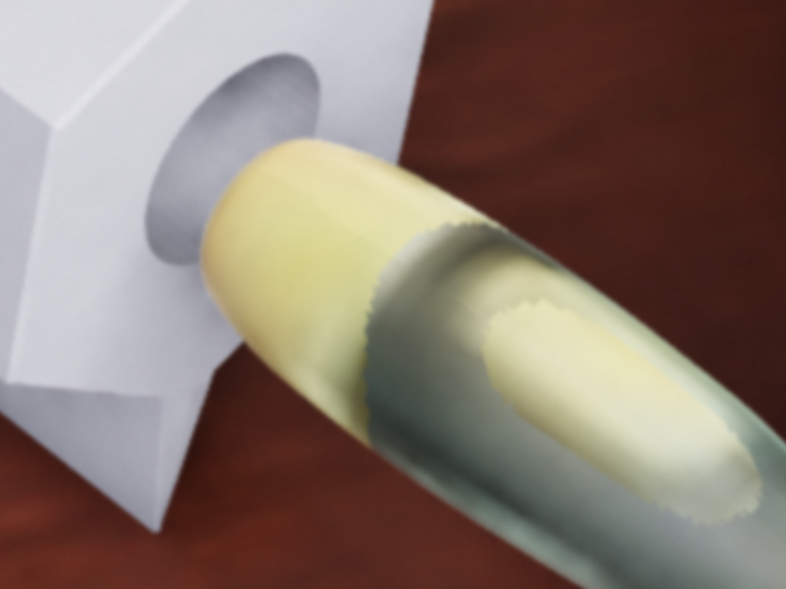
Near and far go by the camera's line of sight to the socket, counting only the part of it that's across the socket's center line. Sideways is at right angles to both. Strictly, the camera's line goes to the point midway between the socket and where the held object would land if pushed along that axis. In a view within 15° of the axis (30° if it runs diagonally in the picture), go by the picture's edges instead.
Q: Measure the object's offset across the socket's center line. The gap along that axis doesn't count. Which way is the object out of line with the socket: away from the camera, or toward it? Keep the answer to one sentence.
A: It is out of line toward the camera.

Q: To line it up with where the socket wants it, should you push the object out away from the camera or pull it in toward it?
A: Push out

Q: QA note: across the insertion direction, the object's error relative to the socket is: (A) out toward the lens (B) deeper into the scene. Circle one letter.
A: A

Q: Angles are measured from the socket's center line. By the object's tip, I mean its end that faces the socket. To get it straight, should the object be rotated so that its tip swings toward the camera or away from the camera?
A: Away from the camera

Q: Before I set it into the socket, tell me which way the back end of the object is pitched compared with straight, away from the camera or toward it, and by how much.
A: Away from the camera by 6°

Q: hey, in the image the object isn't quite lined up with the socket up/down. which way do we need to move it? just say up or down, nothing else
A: up

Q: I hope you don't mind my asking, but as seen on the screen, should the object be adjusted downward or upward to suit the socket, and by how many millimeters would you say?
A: Upward, 2 mm

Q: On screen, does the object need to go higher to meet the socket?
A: Yes
